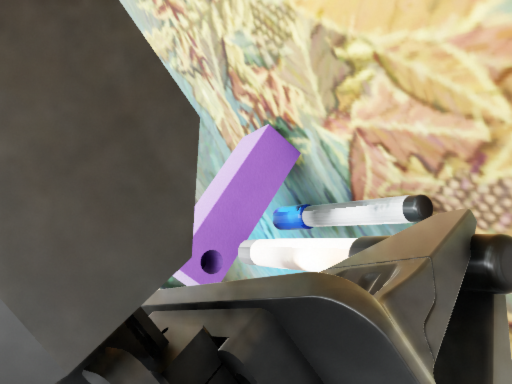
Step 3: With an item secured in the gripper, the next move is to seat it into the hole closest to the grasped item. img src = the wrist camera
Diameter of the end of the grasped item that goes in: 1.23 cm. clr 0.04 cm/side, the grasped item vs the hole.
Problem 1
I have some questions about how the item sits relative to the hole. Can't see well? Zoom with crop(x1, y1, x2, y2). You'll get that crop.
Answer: crop(190, 190, 320, 320)
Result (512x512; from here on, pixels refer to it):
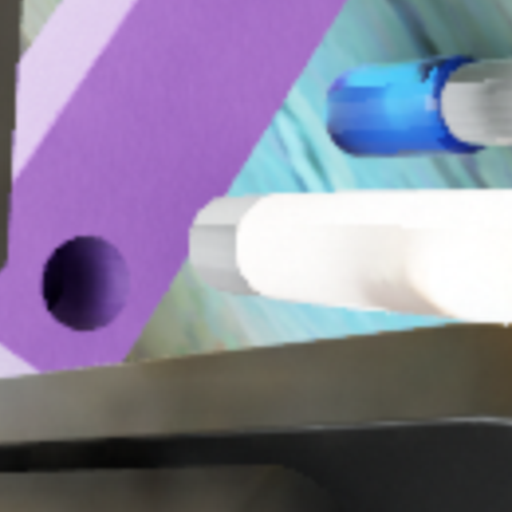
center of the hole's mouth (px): (86, 283)
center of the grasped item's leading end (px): (225, 243)
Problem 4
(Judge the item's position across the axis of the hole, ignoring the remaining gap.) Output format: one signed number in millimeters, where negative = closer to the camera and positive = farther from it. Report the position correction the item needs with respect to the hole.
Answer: -5
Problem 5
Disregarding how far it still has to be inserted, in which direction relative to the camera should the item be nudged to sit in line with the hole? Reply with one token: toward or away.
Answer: toward
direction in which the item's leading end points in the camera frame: [-0.45, 0.10, 0.89]
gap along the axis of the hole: 32 mm
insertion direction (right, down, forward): [-0.46, 0.12, 0.88]
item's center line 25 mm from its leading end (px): (323, 248)
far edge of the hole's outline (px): (130, 284)
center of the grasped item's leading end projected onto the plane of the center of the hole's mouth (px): (124, 242)
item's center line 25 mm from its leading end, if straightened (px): (325, 244)
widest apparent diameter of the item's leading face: 94 px
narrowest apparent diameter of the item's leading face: 83 px
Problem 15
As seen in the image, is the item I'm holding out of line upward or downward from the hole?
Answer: upward
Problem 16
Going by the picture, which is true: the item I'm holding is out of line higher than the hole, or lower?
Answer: higher
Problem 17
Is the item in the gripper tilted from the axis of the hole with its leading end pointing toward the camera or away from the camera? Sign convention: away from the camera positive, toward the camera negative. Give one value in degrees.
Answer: 0.3
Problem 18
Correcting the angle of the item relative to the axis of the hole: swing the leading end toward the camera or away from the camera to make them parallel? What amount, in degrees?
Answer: 0.3° toward
